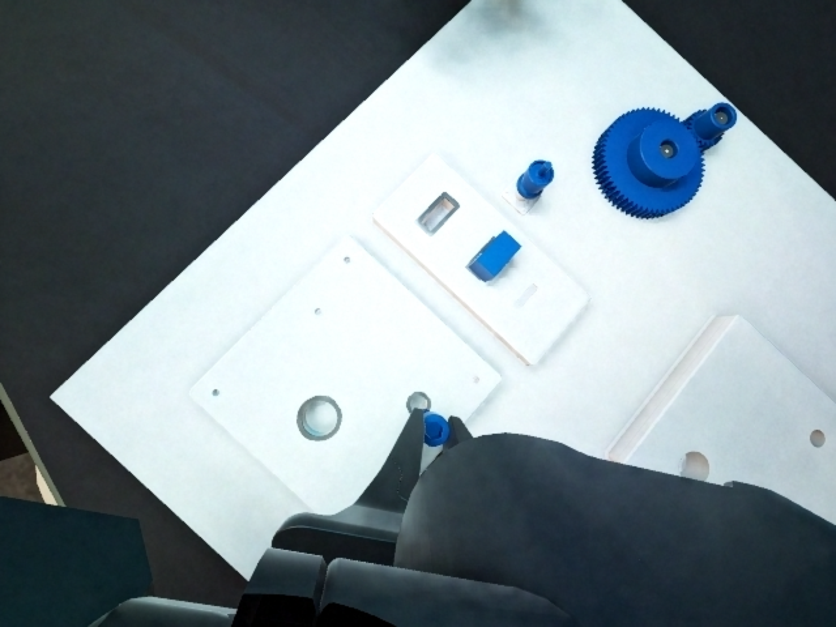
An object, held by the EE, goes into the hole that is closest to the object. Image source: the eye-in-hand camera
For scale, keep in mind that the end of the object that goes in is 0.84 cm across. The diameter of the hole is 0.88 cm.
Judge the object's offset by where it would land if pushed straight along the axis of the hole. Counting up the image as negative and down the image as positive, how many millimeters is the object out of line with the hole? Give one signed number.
+5 mm
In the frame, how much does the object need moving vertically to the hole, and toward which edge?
5 mm, toward the top edge
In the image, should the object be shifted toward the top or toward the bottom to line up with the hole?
Toward the top
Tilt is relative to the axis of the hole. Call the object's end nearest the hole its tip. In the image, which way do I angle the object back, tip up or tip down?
Tip up
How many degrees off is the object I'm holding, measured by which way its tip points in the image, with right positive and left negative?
-3°
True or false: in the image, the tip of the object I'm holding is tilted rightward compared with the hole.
False
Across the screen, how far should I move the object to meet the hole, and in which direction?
2 mm to the left
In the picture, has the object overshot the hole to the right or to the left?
It has overshot to the right.
